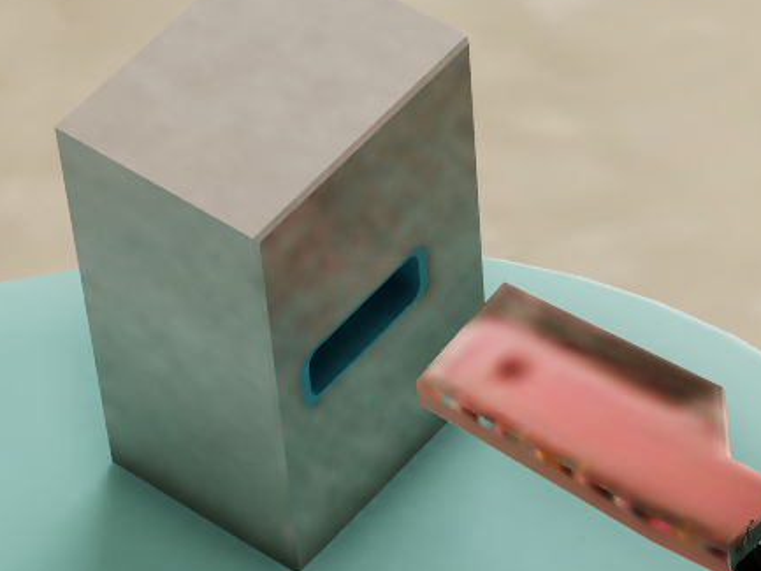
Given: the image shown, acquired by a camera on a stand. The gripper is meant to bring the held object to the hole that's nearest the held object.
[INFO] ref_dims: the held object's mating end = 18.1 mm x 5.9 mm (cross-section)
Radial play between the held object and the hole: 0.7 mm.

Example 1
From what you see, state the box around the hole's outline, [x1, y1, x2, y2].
[307, 250, 420, 401]
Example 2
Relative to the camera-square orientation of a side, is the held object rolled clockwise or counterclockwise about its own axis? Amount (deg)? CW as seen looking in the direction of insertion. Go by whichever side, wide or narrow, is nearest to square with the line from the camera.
33° clockwise
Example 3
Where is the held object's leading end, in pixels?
(458, 340)
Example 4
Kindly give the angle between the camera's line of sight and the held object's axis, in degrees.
60
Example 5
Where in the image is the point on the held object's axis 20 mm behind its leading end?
(599, 412)
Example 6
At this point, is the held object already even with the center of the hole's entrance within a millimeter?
No
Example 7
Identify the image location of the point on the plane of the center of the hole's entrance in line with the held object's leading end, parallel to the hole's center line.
(411, 313)
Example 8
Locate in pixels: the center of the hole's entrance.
(365, 325)
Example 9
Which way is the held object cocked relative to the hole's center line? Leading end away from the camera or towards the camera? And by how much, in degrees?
5° away
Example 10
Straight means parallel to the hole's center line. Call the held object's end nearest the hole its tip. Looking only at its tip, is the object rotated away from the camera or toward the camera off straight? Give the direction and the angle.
Away from the camera, 5°
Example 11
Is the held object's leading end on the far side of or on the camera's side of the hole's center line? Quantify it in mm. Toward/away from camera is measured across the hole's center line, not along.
8.7 mm to the far side
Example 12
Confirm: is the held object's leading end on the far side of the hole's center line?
Yes
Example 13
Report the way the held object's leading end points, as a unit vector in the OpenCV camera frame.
[-0.74, -0.36, 0.57]
